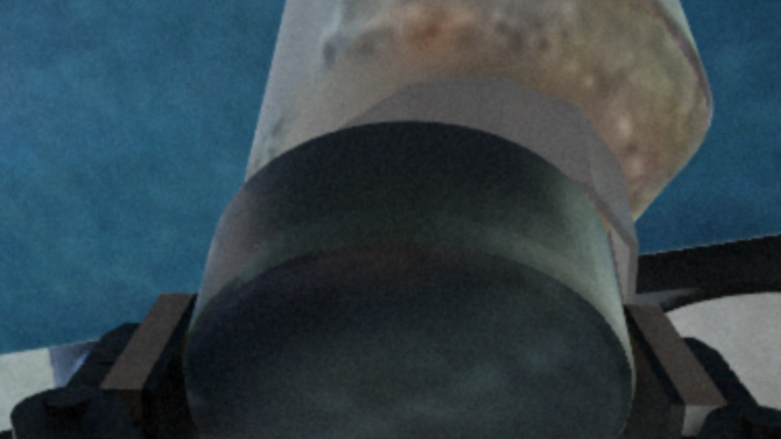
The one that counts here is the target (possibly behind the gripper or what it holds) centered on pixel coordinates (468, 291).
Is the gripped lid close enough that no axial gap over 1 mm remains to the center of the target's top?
no
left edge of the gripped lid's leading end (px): [212, 287]
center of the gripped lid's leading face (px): [409, 285]
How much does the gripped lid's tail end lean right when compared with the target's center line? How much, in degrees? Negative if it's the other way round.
0.3
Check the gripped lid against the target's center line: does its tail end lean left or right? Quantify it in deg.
right, 0.3°
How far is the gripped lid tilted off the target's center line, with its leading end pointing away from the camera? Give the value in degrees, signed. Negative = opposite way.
-0.3
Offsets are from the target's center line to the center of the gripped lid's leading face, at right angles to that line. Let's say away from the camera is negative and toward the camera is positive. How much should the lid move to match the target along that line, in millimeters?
-8.0 mm
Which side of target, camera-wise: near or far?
Near.
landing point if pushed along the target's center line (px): [409, 255]
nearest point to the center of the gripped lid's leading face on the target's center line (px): [469, 321]
